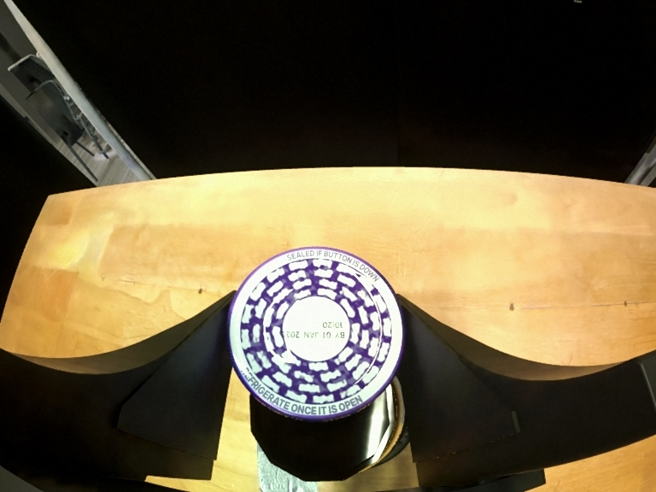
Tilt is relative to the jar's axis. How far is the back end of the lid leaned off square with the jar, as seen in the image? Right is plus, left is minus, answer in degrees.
13°
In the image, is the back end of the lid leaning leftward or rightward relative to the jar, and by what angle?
Rightward, 13°
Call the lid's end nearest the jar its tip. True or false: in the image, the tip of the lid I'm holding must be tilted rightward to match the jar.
True
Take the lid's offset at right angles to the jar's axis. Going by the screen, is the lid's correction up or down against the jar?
The correction is down on the screen.
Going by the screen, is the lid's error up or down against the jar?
The error is up on the screen.
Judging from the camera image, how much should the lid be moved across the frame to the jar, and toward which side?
1.2 mm toward the left
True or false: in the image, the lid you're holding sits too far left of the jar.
False
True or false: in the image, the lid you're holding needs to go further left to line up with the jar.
True
